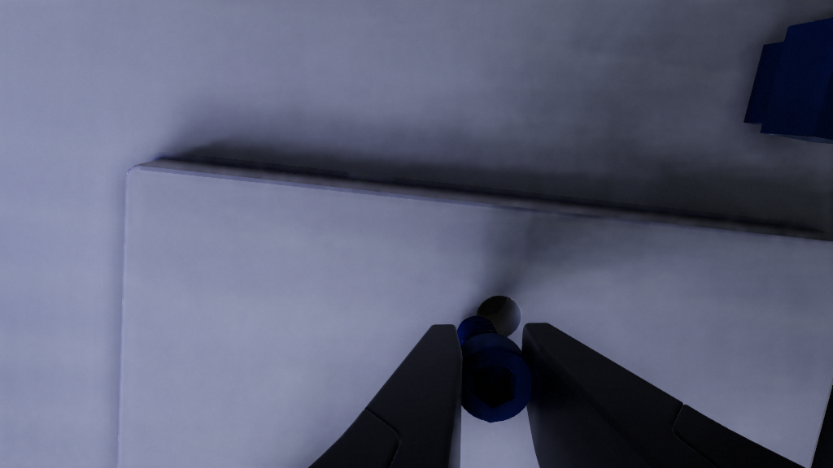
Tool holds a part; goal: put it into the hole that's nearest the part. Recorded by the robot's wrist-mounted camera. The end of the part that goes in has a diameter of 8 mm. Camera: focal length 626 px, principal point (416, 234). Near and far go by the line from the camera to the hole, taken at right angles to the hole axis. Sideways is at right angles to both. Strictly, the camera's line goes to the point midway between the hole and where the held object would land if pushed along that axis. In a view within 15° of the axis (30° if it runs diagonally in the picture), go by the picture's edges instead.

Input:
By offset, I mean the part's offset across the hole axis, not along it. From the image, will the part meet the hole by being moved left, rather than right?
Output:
No

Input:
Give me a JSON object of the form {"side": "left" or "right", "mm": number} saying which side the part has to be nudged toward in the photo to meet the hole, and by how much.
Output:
{"side": "right", "mm": 5.8}

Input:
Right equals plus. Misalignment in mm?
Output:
-5.8 mm

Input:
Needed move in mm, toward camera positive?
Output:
0.9 mm

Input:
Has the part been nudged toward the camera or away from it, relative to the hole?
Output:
Away from it

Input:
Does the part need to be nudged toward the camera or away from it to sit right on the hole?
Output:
Toward it

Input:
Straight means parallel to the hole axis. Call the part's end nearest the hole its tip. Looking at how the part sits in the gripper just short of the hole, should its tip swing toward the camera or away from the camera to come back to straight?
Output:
Its tip should swing 5° toward the camera.
